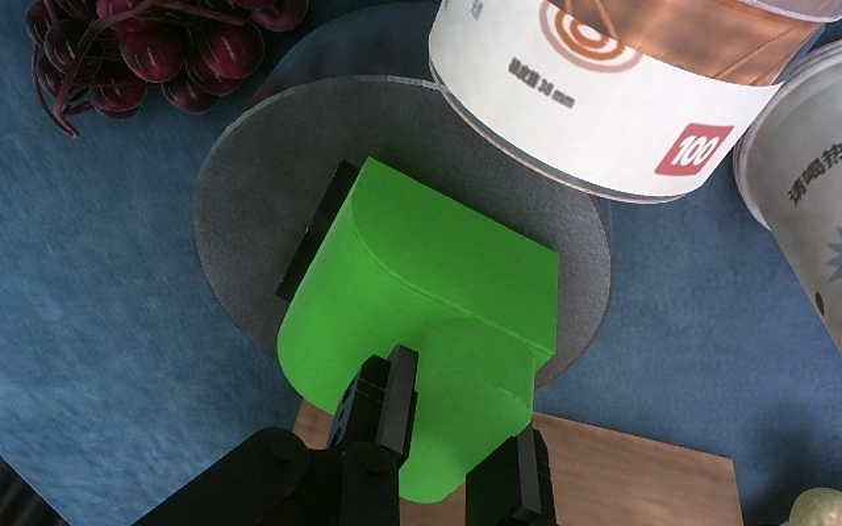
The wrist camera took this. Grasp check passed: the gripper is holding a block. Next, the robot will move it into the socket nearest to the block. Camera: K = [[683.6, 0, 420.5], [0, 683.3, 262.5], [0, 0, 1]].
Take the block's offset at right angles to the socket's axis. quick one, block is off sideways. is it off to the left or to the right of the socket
to the right
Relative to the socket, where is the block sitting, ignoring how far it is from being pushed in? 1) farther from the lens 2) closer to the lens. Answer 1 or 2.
2
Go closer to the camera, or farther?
Farther.
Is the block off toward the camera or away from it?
toward
